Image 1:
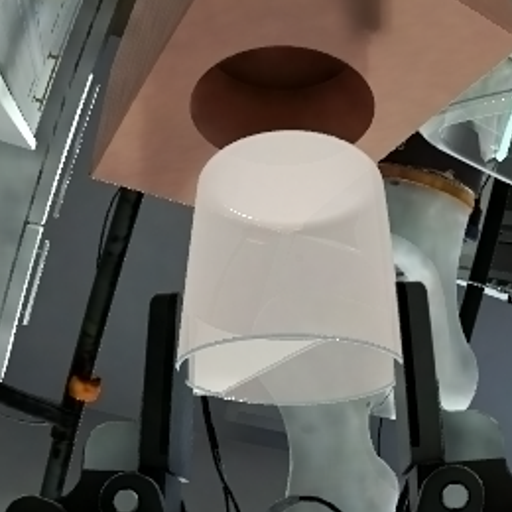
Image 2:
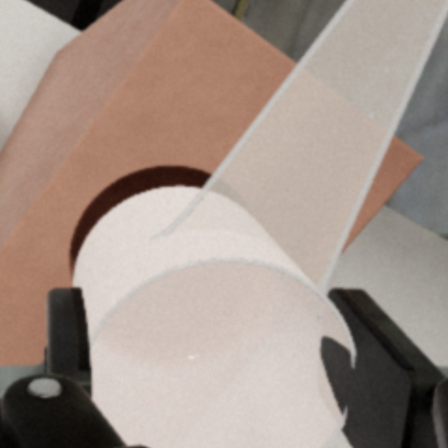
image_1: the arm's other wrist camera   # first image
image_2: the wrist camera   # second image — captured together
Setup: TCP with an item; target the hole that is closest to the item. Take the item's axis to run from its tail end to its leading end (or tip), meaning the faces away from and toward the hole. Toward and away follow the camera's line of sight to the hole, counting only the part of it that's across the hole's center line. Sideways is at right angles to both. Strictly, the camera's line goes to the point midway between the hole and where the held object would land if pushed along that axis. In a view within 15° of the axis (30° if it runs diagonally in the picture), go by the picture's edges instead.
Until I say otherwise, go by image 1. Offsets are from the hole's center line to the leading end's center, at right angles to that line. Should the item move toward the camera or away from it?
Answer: toward

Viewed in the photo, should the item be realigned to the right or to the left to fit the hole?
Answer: Left

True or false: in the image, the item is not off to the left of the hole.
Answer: True
